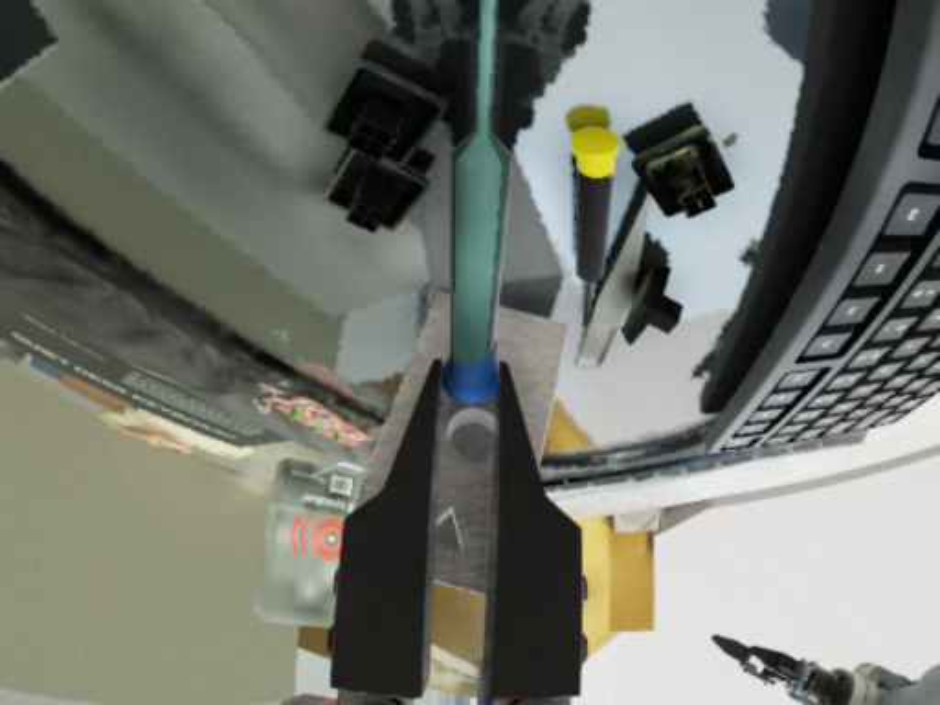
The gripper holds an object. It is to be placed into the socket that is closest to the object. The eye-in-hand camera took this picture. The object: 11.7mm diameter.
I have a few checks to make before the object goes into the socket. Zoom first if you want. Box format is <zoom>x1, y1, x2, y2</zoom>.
<zoom>280, 170, 660, 550</zoom>
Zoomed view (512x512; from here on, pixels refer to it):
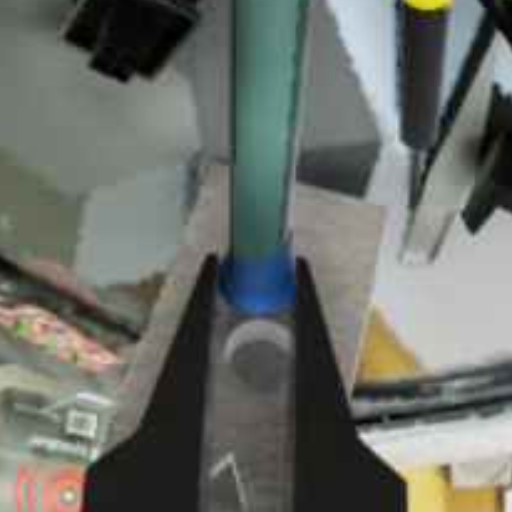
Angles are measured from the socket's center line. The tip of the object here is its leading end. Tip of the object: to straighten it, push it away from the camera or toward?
Away
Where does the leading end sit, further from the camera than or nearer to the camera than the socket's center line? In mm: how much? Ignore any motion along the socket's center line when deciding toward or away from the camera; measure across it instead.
further, 4.4 mm
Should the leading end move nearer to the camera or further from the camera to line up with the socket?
nearer
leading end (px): (257,285)
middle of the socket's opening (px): (261,352)
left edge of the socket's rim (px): (224,349)
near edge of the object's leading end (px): (253,317)
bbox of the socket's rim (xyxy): [224, 319, 296, 387]
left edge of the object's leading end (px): (217,281)
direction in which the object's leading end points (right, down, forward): [-0.03, 0.67, 0.74]
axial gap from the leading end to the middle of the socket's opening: 18.4 mm
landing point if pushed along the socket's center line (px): (253,328)
